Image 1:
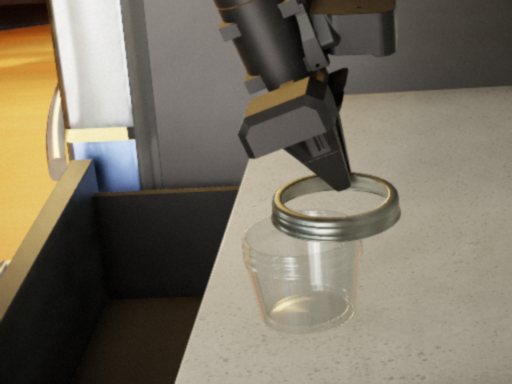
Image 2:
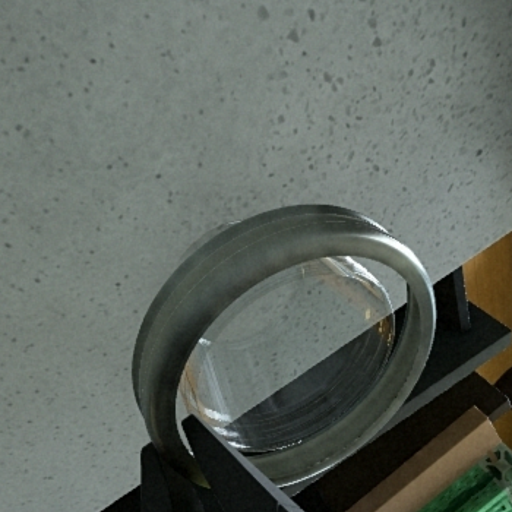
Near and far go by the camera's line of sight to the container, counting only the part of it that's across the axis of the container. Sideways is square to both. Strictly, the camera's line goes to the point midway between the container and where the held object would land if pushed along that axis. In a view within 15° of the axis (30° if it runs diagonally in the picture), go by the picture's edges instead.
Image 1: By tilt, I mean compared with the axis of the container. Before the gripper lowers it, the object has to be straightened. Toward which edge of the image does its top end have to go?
Left
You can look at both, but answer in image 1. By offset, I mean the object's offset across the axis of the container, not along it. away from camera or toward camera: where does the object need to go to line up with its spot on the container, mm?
away from camera, 2 mm
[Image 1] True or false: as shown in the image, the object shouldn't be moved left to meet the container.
False
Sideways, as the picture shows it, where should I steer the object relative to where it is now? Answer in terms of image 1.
Further left
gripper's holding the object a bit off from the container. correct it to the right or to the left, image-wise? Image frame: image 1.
to the left
